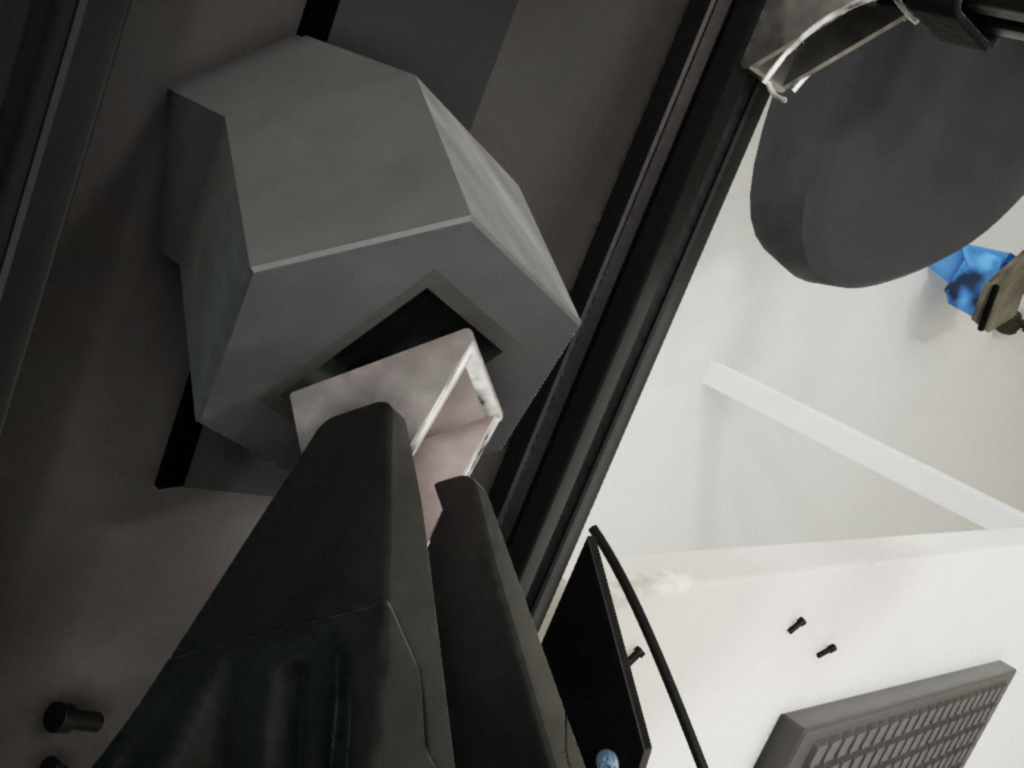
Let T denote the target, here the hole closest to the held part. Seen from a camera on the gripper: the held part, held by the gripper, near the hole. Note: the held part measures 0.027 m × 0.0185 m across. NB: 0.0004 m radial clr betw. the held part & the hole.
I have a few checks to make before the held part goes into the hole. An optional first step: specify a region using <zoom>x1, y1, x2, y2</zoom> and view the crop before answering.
<zoom>120, 170, 620, 670</zoom>
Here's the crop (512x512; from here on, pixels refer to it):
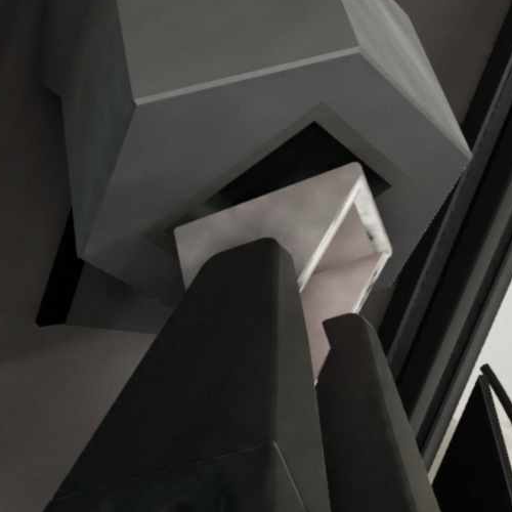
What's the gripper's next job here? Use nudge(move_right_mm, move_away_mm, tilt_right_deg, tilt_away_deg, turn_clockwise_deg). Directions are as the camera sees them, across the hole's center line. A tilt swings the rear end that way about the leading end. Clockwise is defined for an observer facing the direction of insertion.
nudge(0.2, -0.1, 0, 0, -22)
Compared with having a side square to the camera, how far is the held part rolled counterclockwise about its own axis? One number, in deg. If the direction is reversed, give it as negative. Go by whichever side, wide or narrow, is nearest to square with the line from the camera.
6.7
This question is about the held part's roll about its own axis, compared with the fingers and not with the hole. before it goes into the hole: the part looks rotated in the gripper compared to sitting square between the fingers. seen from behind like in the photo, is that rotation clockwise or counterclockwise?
clockwise
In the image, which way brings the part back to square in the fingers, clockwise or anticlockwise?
anticlockwise
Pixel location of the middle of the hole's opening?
(280, 208)
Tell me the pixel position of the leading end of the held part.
(286, 234)
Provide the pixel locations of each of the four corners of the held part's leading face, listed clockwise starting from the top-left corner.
(173, 228), (358, 159), (388, 239), (219, 302)
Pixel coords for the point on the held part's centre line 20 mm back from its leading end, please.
(317, 344)
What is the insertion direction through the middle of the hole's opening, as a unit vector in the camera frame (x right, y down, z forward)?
[-0.27, -0.72, 0.64]
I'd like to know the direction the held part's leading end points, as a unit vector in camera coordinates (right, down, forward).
[-0.28, -0.72, 0.64]
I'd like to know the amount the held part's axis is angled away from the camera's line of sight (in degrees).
49.0
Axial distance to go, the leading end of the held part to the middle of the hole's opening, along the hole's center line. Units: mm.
5.2 mm
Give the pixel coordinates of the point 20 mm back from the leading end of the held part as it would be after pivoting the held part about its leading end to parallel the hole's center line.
(316, 344)
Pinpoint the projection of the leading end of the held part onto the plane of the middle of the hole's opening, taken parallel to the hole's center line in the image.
(279, 208)
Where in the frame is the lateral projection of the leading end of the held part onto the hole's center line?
(287, 233)
